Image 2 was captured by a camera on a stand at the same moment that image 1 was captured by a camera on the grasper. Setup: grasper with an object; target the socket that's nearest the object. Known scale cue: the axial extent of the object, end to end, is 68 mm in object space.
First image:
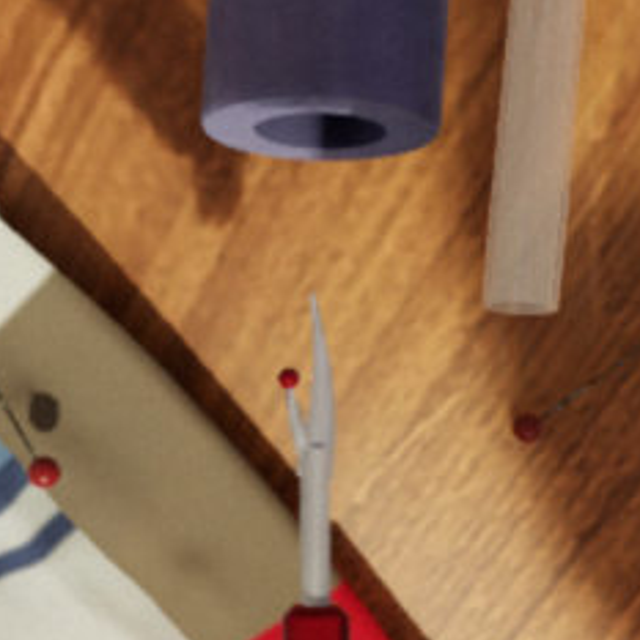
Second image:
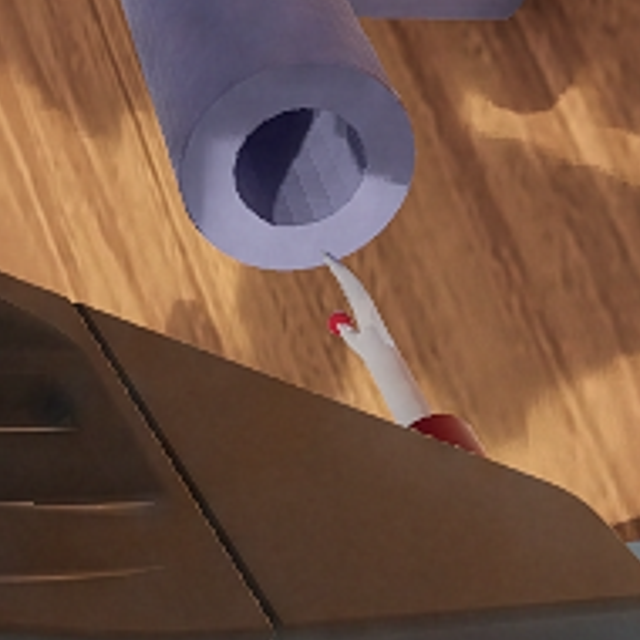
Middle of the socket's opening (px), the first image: (319, 131)
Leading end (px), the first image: (314, 292)
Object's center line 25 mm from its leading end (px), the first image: (317, 575)
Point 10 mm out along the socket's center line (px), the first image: (312, 244)
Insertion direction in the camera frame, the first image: [0.06, -1.00, -0.01]
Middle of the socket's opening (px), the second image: (299, 169)
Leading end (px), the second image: (326, 251)
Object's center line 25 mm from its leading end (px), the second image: (418, 420)
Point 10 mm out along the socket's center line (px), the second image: (324, 228)
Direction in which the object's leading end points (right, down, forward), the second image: [-0.23, -0.44, 0.87]
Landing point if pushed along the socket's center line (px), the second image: (290, 163)
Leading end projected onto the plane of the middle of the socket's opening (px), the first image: (324, 129)

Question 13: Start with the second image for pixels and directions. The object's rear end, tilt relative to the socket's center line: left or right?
Right

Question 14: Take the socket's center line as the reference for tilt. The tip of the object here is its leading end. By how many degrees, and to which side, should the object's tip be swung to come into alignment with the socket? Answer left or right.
3 degrees, right

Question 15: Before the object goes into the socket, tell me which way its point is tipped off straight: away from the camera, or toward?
Away

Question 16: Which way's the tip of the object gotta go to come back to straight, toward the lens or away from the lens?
Toward

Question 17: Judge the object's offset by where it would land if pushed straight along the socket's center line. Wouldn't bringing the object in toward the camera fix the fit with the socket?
No

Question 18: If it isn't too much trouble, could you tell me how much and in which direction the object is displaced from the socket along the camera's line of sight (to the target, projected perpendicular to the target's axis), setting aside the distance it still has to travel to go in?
0.9 mm toward the camera

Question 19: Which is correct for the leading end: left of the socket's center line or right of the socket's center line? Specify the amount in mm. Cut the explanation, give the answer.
Left, 0.6 mm

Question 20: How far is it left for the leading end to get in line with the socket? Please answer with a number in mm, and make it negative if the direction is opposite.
-0.6

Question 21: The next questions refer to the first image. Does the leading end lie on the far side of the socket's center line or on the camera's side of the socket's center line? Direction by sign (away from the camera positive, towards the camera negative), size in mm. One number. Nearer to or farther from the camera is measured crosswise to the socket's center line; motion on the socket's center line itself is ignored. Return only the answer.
-0.9

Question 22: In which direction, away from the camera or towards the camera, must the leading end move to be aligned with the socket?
Away
